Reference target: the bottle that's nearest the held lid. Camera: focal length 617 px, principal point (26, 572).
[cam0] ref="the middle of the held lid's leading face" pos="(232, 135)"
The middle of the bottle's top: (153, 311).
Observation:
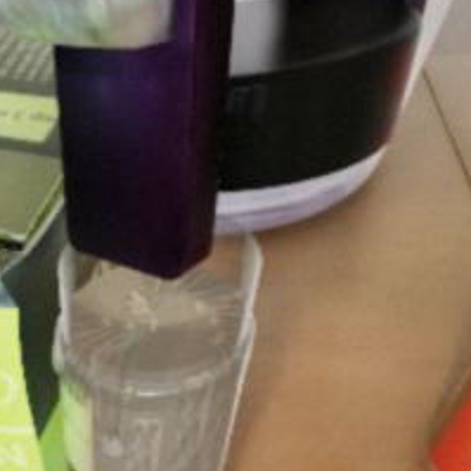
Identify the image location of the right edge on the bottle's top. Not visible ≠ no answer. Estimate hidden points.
(243, 313)

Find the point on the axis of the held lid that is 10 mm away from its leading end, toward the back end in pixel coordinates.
(241, 53)

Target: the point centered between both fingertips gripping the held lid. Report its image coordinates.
(232, 204)

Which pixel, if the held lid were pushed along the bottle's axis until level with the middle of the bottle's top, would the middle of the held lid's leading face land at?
(202, 335)

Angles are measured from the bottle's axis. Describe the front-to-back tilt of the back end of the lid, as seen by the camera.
Leaning away from the camera

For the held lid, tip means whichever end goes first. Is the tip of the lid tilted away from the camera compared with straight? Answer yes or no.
no

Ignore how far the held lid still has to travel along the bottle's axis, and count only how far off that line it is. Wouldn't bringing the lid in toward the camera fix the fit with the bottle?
No

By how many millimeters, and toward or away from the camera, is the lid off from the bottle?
7.0 mm toward the camera.

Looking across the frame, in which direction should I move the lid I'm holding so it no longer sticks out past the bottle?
To the left.

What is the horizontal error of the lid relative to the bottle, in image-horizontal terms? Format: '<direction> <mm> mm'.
right 10.5 mm

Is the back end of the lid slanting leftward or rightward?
It slants leftward.
